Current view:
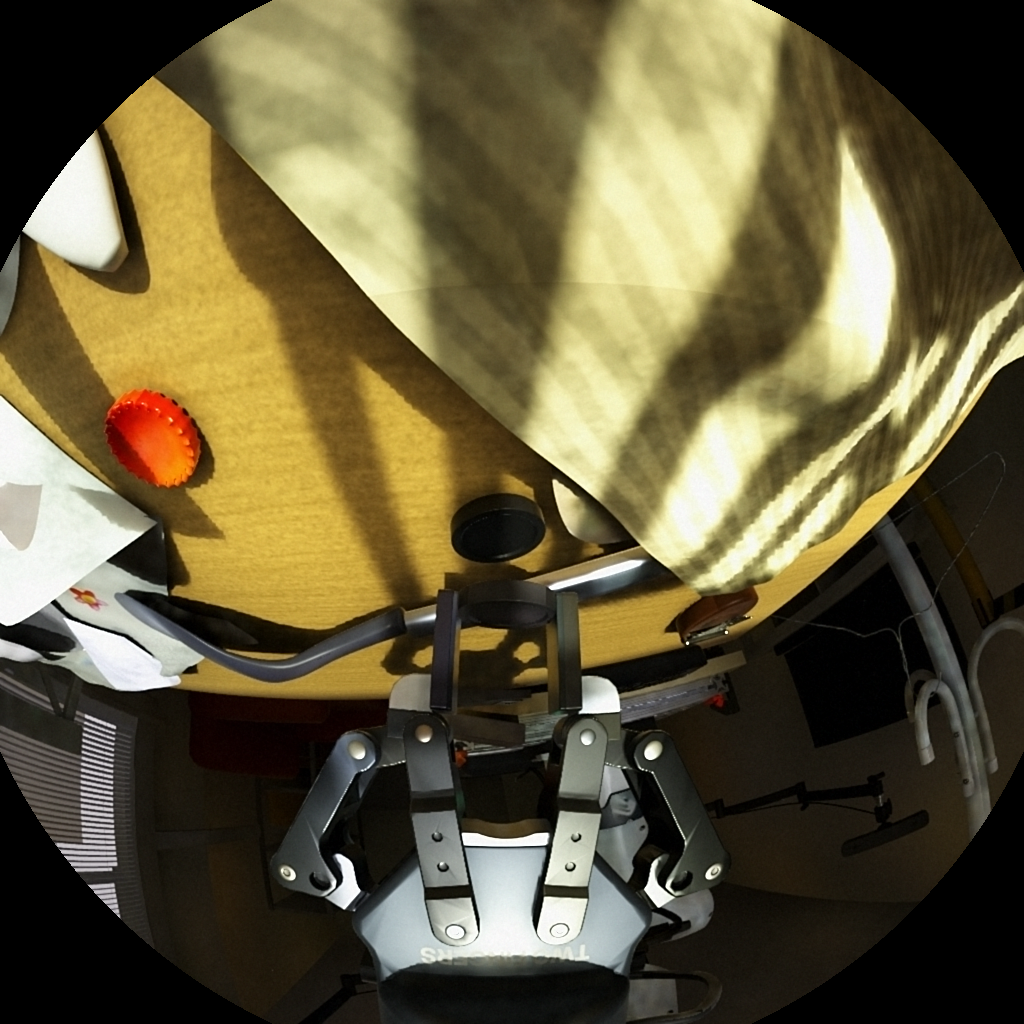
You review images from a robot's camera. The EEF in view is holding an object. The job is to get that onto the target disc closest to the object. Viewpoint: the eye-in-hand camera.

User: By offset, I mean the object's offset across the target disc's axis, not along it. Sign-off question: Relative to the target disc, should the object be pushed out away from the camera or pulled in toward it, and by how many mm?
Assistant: In toward the camera, 5.8 mm

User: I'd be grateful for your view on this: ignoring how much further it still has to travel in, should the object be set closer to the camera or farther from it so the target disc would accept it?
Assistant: closer

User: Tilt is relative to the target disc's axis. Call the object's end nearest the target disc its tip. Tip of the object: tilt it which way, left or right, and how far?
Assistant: 10° to the left

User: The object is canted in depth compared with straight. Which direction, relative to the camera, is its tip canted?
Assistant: Toward the camera

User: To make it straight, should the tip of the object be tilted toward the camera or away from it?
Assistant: The tip should be tilted 5° away from the camera.
